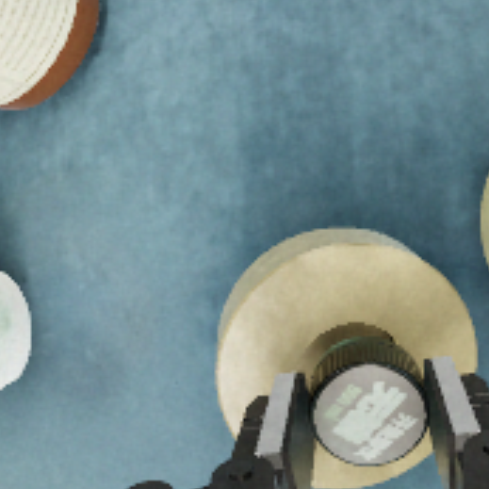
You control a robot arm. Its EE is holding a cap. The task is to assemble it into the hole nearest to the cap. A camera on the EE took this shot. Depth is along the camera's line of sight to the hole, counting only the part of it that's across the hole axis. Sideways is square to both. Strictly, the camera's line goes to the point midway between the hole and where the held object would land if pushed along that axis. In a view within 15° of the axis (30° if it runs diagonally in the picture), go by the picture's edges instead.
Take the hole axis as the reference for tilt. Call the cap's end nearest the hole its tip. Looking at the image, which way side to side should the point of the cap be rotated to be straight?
Left
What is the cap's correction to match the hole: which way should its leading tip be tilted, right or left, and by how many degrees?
Left, 12 degrees
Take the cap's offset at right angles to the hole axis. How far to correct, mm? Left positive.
2.0 mm
